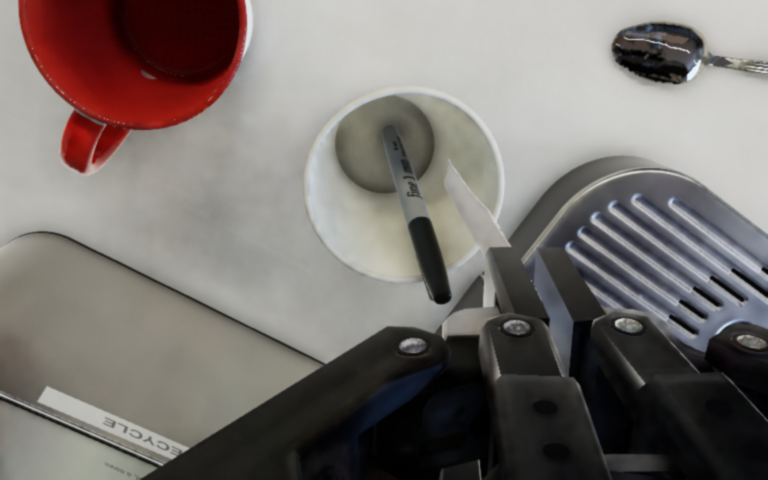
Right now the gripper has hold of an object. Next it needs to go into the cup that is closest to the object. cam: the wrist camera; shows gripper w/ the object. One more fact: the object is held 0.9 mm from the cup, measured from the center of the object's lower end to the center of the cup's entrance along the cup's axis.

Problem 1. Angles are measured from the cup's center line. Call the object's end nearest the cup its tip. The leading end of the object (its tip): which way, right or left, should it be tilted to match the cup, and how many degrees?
Left, 4°

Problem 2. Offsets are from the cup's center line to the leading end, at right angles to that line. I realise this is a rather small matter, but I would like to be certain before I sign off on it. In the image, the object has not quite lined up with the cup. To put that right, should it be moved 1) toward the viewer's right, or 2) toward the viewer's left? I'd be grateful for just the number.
2

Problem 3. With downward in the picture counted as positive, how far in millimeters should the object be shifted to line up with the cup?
+6 mm

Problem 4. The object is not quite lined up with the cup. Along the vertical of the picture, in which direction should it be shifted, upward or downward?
Downward

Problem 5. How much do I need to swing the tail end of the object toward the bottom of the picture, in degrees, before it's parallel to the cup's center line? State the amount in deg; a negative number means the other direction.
2

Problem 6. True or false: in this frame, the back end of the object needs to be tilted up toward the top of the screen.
False
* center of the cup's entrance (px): (405, 189)
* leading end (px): (448, 175)
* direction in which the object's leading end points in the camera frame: [-0.01, -0.26, 0.97]
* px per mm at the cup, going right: 2.3
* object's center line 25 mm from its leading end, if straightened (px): (459, 188)
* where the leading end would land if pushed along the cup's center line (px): (448, 175)
